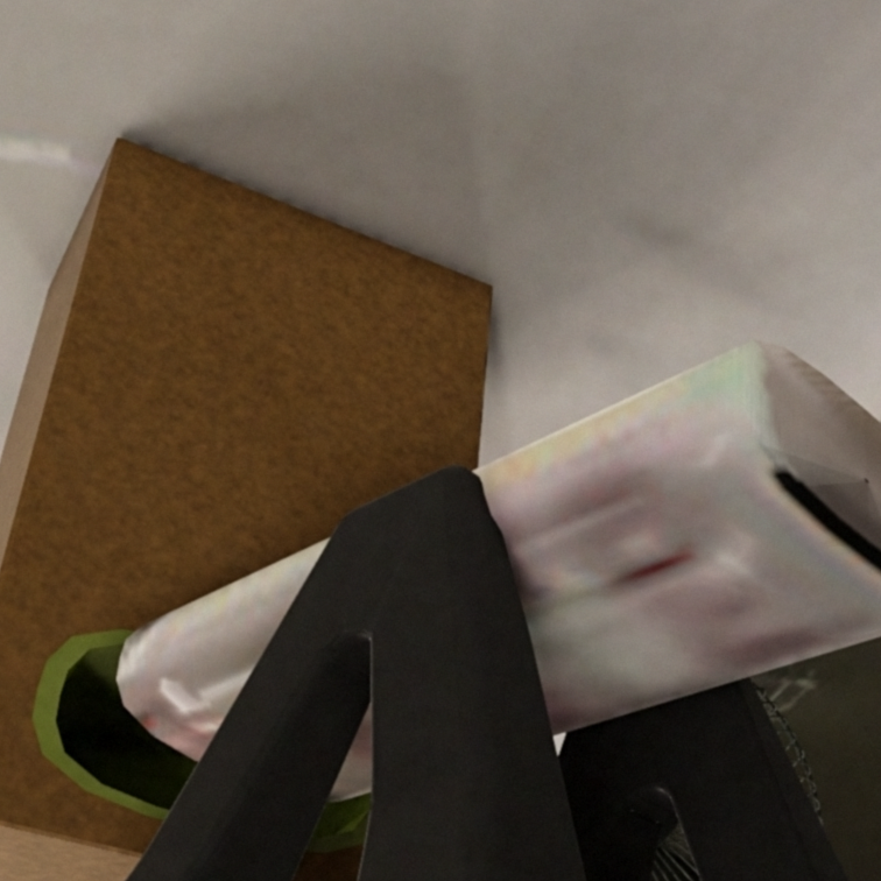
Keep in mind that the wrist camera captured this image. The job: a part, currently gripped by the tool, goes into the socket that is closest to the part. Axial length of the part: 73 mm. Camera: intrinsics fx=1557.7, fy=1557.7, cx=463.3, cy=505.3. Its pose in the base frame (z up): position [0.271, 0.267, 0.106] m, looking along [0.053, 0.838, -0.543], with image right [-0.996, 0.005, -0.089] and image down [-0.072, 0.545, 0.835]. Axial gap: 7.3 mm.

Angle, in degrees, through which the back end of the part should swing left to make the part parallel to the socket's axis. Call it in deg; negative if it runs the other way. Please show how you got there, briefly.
Leading end at [244, 716]
50 mm back along its center line: [623, 573]
If it were straight, that would be at [468, 493]
The difference has a component of 175.2 px right
At about 11.22 px/mm, that's 175.2 / 11.22 = 15.6 mm
Its back end leans asin(15.6 / 50) = 18° that way, so its leading end points left
So: 18

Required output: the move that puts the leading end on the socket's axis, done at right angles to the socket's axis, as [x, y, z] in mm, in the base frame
[-0.3, 0.2, -0.1]

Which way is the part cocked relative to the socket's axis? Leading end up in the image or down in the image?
up

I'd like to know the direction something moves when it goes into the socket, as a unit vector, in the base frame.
[0.46, 0.89, 0.00]

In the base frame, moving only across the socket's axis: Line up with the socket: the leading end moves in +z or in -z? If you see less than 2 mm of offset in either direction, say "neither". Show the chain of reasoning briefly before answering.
Move right ≈ 0.4 mm, along [-0.88, 0.46, -0.10]
Move down in the image ≈ 0.0 mm, along [-0.09, 0.05, 1.00]
z: 0.4 × -0.1 + 0.0 × 1.0 = 0.0 mm
So: neither

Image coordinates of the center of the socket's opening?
[223, 740]

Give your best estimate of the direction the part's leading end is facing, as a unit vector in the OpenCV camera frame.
[-0.71, 0.32, 0.63]

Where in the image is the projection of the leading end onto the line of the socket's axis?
[247, 716]

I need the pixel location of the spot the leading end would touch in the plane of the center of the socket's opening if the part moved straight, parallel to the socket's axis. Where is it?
[220, 740]
